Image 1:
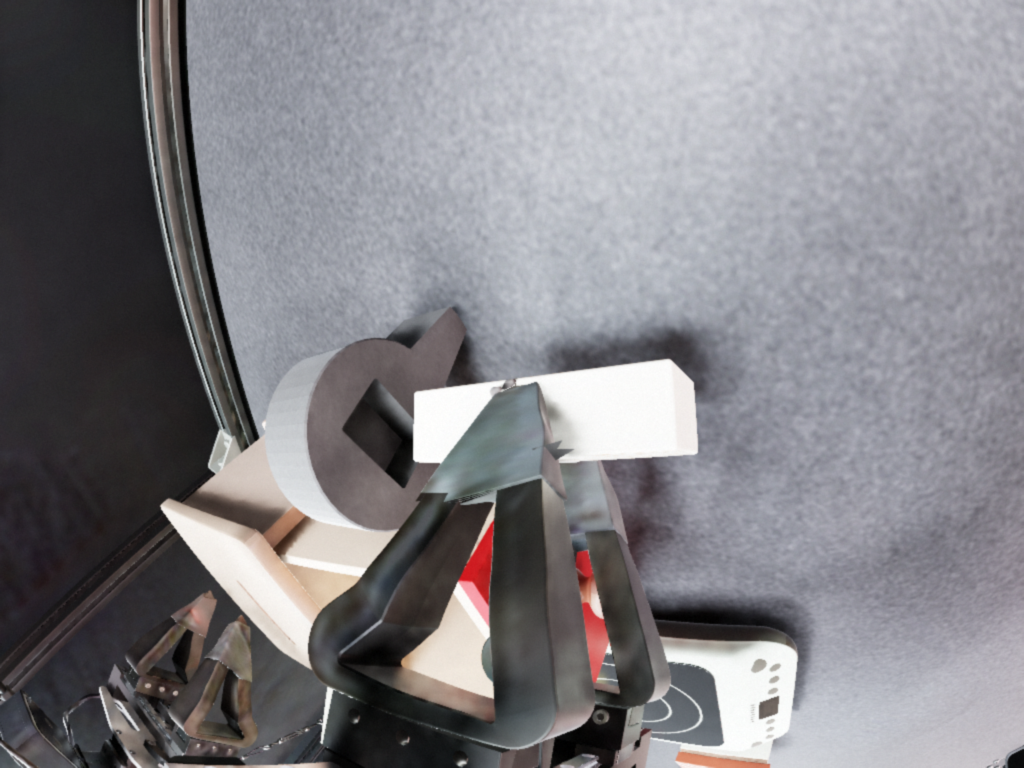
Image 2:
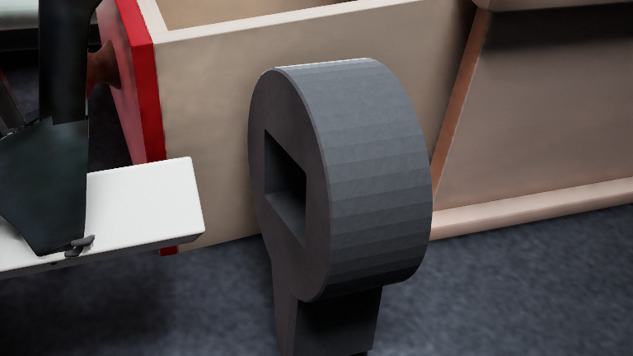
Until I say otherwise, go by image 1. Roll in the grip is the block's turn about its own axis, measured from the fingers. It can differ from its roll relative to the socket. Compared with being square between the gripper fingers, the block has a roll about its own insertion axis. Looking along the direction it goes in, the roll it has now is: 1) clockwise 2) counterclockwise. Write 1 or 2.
2

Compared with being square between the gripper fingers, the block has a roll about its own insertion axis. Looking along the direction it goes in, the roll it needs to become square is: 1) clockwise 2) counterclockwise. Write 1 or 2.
1

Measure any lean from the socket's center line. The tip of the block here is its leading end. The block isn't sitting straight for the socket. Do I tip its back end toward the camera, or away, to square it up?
Toward

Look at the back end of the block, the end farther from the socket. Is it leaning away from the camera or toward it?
Away

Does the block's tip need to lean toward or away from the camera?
It needs to lean away from the camera.

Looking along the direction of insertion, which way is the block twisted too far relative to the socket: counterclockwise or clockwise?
counterclockwise

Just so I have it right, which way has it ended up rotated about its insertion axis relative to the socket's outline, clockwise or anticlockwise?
Anticlockwise

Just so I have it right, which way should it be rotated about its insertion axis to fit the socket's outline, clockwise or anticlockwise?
Clockwise
